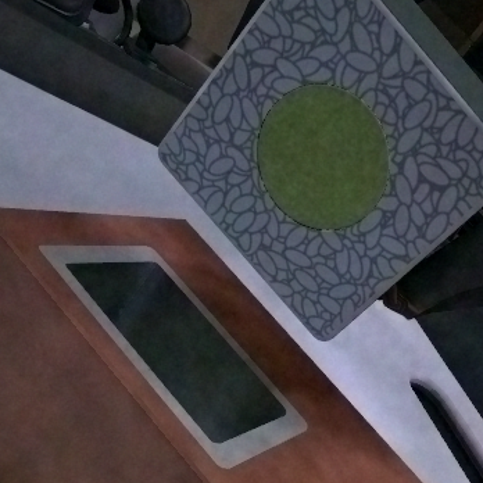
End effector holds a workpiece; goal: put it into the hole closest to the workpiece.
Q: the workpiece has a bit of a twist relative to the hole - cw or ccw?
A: ccw

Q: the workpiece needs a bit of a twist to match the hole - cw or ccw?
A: cw

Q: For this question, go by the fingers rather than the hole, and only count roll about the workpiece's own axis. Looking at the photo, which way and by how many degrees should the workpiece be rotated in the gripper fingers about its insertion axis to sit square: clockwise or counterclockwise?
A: clockwise, 11.3°

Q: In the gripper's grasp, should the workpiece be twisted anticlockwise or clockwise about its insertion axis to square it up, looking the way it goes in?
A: Clockwise

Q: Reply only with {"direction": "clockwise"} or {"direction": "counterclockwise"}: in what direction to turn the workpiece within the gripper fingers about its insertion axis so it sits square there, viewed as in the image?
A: {"direction": "clockwise"}

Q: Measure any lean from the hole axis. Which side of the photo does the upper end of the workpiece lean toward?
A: The right.

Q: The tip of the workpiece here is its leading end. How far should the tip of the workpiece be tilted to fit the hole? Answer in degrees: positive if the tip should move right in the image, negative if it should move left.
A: +5.5°

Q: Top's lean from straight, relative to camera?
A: 7.9° toward the camera.

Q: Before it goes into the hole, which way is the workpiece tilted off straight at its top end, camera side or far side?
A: Camera side
